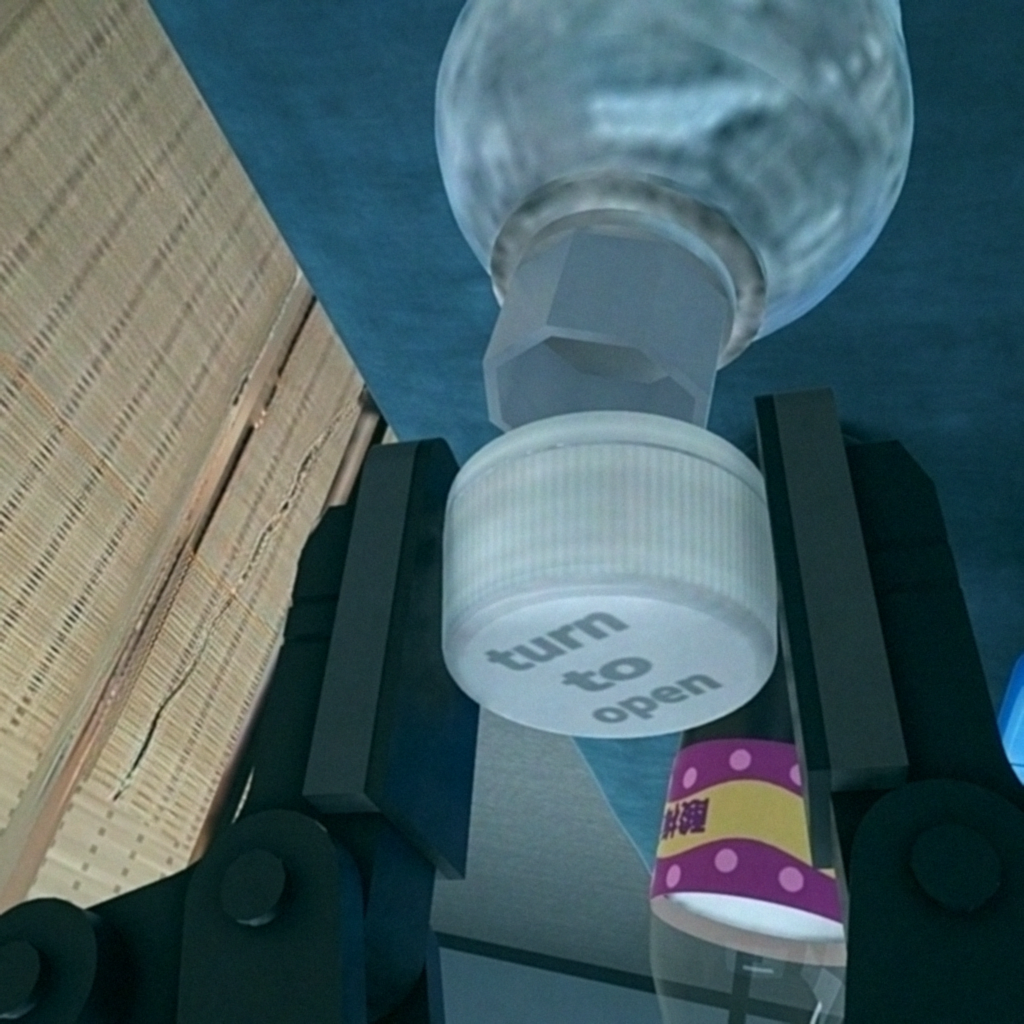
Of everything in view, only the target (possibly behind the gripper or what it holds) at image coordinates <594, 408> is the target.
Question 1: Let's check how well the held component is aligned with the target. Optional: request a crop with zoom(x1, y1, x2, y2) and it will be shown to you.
zoom(360, 230, 890, 760)
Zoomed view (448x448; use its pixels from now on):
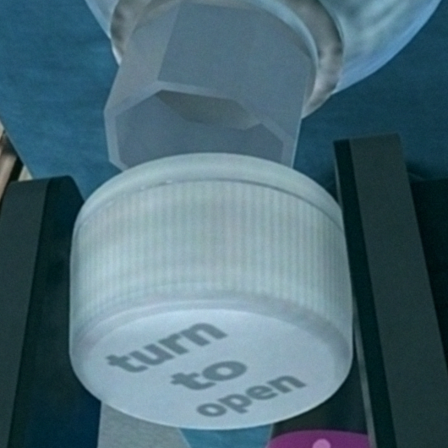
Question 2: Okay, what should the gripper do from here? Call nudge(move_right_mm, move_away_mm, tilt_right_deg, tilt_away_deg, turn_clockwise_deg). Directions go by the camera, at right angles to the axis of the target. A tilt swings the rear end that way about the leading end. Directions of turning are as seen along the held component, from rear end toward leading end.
nudge(-3.9, 2.7, -11, 5, 0)
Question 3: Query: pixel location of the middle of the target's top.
(198, 150)
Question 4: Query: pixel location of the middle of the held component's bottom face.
(208, 243)
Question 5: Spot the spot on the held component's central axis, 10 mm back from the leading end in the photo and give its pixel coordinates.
(208, 317)
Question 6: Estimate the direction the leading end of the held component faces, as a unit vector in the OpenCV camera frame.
[0.06, -0.80, 0.60]
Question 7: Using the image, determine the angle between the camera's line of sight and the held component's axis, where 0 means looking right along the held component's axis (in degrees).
53
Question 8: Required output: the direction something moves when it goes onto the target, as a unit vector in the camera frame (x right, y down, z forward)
[0.24, -0.82, 0.52]
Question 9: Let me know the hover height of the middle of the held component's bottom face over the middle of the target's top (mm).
14.7
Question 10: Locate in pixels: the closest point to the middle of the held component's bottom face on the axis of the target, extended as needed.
(172, 246)
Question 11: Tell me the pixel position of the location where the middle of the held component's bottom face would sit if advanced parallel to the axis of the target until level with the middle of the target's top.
(231, 145)
